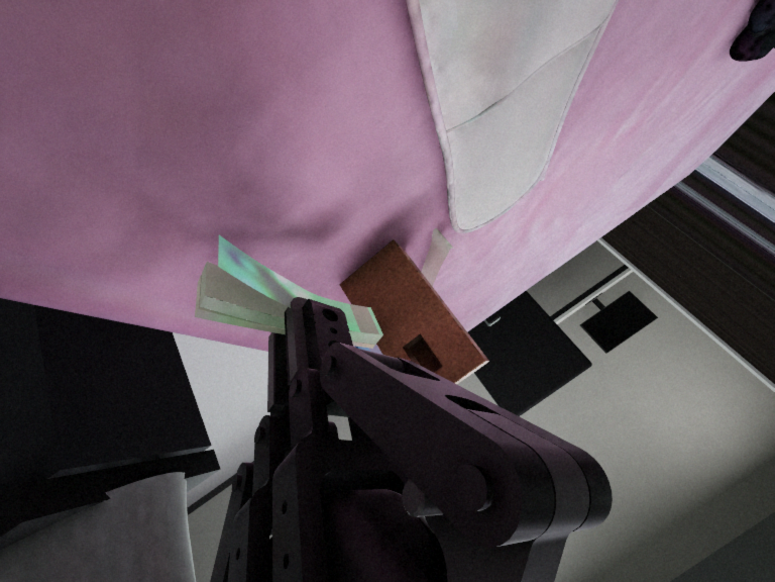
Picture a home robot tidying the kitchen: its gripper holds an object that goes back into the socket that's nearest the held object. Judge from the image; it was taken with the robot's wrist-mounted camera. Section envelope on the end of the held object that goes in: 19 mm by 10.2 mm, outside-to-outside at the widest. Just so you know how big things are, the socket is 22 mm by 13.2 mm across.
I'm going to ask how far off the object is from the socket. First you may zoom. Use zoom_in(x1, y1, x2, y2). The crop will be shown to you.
zoom_in(210, 160, 530, 480)
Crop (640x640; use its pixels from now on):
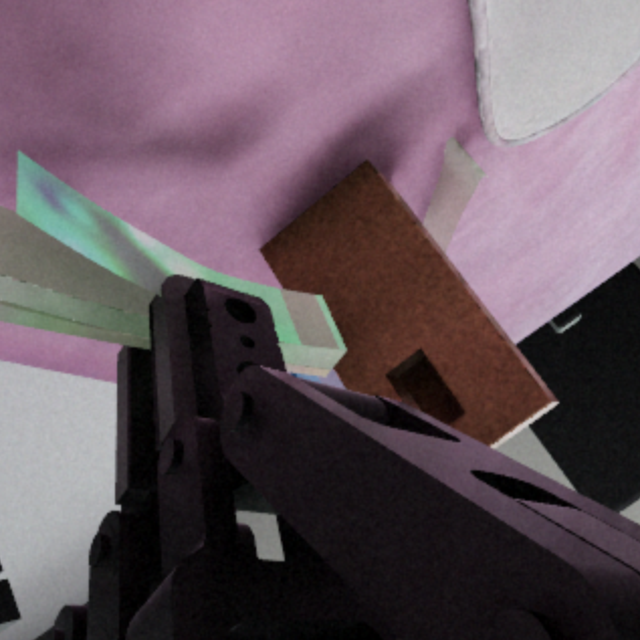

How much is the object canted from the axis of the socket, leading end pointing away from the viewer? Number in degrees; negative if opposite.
-28

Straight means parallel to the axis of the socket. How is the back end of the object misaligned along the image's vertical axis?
Tilted up

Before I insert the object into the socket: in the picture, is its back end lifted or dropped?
Lifted

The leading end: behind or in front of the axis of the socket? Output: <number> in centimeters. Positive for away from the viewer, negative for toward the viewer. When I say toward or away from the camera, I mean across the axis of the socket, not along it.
1.75

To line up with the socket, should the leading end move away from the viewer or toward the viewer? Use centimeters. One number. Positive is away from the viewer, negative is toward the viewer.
-1.75

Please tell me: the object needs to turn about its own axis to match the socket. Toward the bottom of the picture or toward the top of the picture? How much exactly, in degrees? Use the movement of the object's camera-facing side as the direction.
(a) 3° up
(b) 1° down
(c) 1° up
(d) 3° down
d

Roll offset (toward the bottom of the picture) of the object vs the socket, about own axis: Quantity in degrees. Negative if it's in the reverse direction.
-3

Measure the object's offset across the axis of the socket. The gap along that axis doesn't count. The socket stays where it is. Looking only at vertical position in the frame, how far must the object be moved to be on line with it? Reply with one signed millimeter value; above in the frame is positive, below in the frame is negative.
-10.4 mm

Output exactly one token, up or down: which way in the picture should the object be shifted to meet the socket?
down

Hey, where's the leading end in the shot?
[323, 335]

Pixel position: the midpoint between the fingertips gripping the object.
[192, 347]

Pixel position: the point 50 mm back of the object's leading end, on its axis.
[127, 288]

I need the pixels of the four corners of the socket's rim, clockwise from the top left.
[384, 374], [420, 347], [466, 412], [428, 440]

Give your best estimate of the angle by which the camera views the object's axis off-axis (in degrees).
53°

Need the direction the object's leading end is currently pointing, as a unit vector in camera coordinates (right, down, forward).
[0.75, 0.25, 0.61]

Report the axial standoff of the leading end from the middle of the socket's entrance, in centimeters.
3.60 cm

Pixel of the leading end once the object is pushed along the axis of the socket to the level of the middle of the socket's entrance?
[373, 347]

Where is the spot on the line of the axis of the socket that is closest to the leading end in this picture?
[383, 390]
